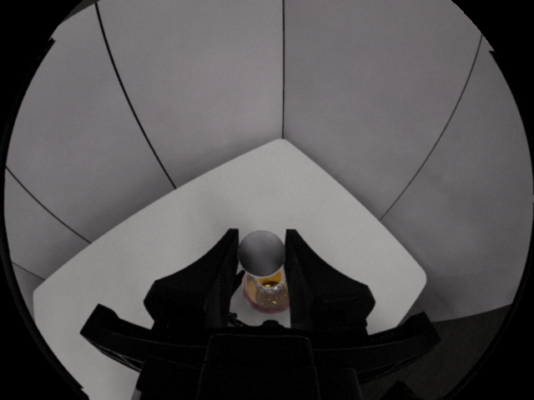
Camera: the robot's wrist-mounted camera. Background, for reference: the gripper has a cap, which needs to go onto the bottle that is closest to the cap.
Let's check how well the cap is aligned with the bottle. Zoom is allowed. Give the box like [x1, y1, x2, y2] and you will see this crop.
[200, 220, 300, 320]
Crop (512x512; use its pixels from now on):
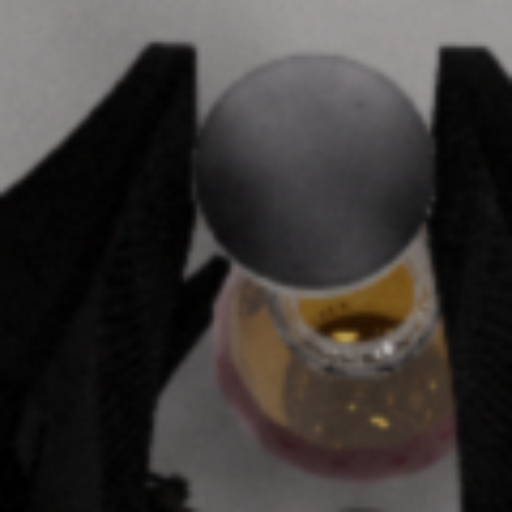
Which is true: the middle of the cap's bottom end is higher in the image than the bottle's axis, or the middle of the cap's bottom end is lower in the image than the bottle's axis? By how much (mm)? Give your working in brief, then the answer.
Lower end at [316, 186], bottle at [354, 272]
Gap along the axis ≈ 26.2 mm
Pushed straight on, it lands at [326, 236]
Its miss has a component of 35.9 px up in the image
Scale that way ≈ 6.04 px/mm
Offset = 35.9 / 6.04 = 5.9 mm
Answer: Higher, 5.9 mm
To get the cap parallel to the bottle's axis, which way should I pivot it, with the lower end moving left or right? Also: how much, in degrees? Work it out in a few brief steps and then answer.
Lower end at [316, 186]
10 mm back along its center line: [314, 170]
If it were straight, that would be at [311, 162]
The difference has a component of 2.9 px right
At about 8.06 px/mm, that's 2.9 / 8.06 = 0.4 mm
Its tail end leans asin(0.4 / 10) = 2° that way, so its lower end points left
Answer: Right, 2°
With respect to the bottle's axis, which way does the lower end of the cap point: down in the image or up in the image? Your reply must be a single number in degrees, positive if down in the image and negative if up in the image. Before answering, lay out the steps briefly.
Lower end at [316, 186]
10 mm back along its center line: [314, 170]
If it were straight, that would be at [311, 162]
The difference has a component of 8.5 px down in the image
At about 7.53 px/mm, that's 8.5 / 7.53 = 1.1 mm
Its tail end leans asin(1.1 / 10) = 6° that way, so its lower end points up in the image
Answer: -6
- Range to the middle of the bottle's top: 15.4 cm
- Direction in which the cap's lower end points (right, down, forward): [0.00, 0.48, 0.88]
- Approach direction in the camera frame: [0.04, 0.58, 0.82]
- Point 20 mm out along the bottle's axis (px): [350, 240]
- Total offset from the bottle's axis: 7.4 mm
